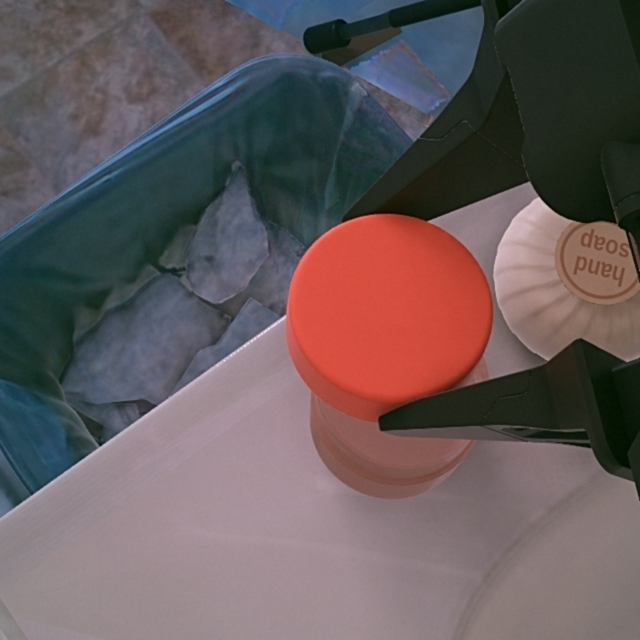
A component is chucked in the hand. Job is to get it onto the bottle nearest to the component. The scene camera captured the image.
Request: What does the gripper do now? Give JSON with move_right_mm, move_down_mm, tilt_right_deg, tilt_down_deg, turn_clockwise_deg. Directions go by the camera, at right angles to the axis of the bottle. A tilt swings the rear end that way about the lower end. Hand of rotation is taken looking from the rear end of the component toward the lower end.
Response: {"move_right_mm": 5.7, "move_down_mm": 14.3, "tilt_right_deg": -2, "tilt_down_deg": 7, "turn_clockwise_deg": 0}

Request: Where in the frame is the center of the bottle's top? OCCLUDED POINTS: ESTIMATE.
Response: (404, 383)

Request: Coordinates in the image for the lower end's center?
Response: (385, 328)

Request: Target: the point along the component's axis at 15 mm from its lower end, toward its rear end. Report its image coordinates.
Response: (390, 307)

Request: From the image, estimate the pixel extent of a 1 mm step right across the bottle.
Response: 3.5

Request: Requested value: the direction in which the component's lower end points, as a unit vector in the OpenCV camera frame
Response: [-0.05, 0.38, 0.92]

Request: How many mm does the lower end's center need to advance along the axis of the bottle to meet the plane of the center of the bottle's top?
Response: Hard to tell from nearly end-on: probably 0 to 26 mm. A look from the side would settle it.

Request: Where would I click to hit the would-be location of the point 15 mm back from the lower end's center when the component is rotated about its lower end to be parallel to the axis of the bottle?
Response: (388, 314)

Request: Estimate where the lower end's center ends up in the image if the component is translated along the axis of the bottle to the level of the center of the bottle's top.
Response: (383, 334)

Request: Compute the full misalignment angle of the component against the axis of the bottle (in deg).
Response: 7 degrees
